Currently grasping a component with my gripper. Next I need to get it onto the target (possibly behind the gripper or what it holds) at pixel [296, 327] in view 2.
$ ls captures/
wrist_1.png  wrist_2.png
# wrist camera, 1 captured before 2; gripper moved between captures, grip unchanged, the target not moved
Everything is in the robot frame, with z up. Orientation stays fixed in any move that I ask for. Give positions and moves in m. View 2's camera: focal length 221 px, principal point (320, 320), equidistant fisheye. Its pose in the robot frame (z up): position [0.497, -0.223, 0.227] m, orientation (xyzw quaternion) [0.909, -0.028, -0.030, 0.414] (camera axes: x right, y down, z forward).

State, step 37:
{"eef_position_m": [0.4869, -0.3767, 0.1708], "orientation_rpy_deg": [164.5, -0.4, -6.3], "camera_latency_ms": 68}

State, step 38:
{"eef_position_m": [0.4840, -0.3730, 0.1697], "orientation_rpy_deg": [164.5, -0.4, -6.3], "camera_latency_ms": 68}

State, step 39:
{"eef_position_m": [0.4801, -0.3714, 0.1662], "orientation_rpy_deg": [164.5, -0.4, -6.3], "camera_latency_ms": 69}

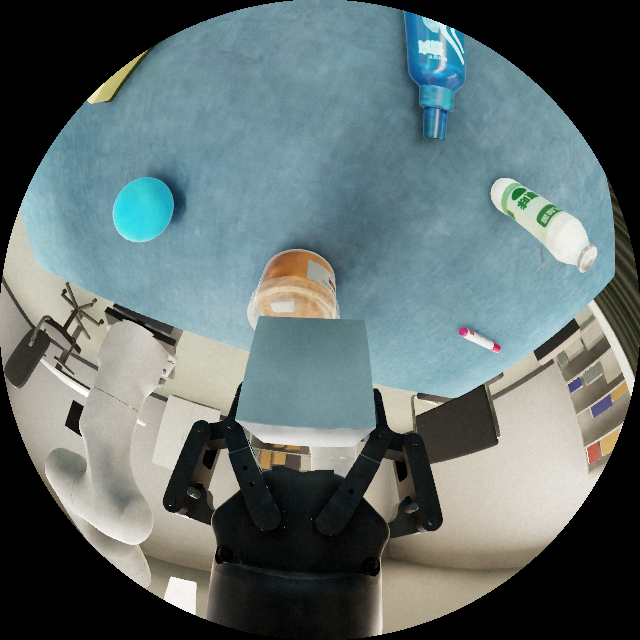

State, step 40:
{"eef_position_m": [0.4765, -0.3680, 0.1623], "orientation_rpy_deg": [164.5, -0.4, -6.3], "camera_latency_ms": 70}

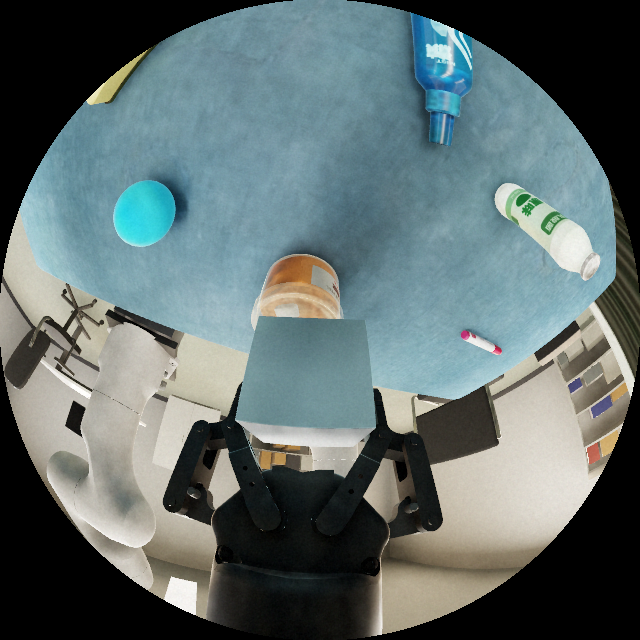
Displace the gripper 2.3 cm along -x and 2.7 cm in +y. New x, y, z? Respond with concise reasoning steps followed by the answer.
Now at [0.4765, -0.3680, 0.1623]
Move by [-0.0230, 0.0270, 0.0000]
x: 0.4765 - 0.0230 = 0.4535
y: -0.3680 + 0.0270 = -0.3410
z: 0.1623 + 0.0000 = 0.1623
Answer: [0.4535, -0.3410, 0.1623]
